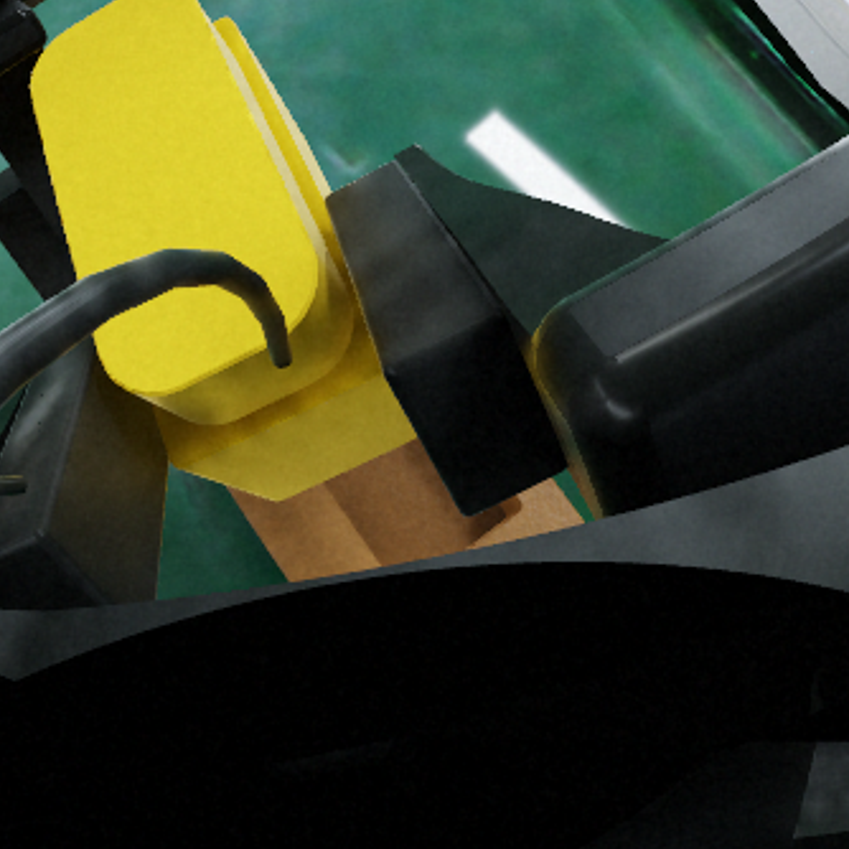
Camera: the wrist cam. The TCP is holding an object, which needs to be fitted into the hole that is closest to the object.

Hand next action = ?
Tilt the object's top 13.4° right, pivoting on its lower end. Turn it 12.1° counterclockwise, as seen from its top. Move the object 16.2 mm right and 15.9 mm down in the image. Then slide it straight in.
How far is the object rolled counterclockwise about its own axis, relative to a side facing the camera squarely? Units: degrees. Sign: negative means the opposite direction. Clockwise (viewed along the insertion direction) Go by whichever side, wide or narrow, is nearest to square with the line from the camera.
-18.2
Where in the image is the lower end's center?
(289, 305)
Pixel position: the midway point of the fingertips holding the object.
(245, 310)
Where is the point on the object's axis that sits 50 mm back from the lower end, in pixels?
(164, 173)
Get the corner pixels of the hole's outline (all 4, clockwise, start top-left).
(237, 359), (354, 281), (525, 507), (403, 597)
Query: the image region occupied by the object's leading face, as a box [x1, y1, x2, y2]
[164, 134, 444, 504]
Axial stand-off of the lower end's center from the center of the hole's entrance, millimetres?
Unclear when looking along the axis: probably 32 to 50 mm. A look from the side would settle it.
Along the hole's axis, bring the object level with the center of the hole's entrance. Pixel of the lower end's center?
(304, 366)
